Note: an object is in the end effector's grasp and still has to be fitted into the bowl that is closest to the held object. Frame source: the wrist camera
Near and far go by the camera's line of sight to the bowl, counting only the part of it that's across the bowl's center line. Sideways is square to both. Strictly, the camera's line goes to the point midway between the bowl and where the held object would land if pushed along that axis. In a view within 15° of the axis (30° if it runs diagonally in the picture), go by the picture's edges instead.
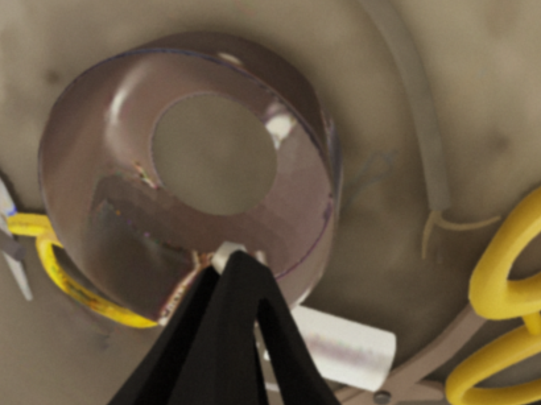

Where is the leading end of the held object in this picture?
(233, 255)

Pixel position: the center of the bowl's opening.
(171, 211)

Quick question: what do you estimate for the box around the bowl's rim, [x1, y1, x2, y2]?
[39, 52, 333, 332]

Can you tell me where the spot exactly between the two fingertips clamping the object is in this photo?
(236, 268)

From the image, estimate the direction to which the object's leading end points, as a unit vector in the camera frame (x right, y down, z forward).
[0.34, -0.36, 0.87]

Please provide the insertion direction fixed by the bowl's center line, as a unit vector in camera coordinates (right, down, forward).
[0.33, -0.37, 0.87]

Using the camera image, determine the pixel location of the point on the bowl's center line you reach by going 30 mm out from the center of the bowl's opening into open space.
(131, 263)

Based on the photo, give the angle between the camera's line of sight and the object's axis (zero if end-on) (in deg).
37°

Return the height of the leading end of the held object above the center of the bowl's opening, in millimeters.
12.1 mm

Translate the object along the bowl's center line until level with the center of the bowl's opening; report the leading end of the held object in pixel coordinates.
(243, 234)
